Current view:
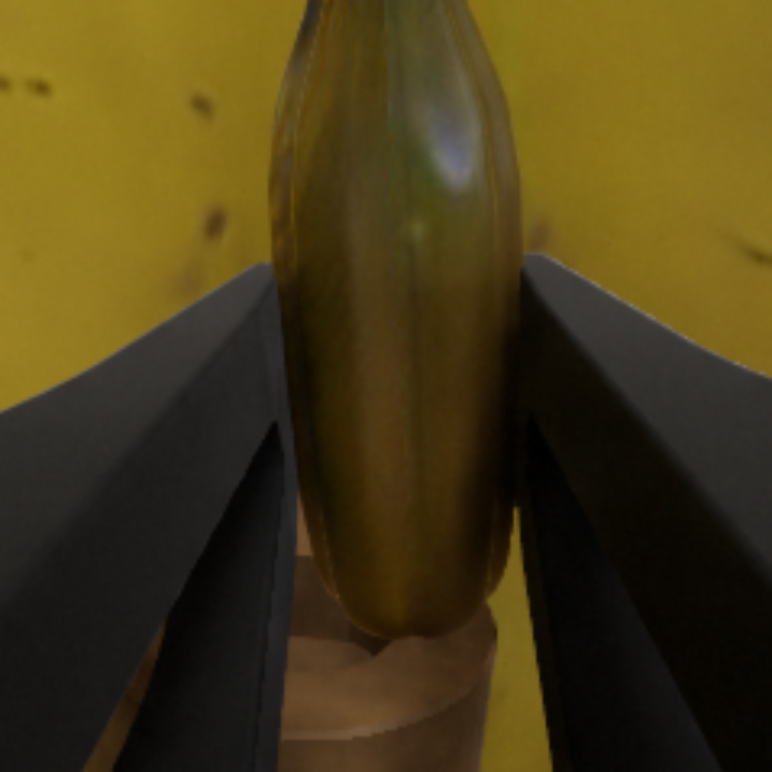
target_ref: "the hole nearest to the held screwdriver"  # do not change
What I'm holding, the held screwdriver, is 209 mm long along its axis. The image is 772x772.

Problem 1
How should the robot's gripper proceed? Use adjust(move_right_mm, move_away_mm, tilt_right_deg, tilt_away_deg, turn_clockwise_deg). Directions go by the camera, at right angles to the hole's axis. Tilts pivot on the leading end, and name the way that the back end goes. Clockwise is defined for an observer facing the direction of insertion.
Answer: adjust(-11.9, 1.9, 9, 10, 0)
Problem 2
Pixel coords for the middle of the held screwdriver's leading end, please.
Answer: (415, 603)
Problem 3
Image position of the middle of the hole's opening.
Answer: (292, 603)
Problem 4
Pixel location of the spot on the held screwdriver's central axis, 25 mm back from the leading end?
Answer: (399, 372)
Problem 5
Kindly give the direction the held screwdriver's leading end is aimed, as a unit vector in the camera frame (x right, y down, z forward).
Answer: [0.07, 0.90, 0.44]
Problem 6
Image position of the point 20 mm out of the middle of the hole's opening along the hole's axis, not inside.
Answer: (306, 412)
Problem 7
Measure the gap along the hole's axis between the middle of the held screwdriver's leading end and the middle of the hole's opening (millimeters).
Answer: 2.3
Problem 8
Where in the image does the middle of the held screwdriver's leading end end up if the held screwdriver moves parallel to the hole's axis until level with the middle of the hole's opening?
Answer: (413, 624)
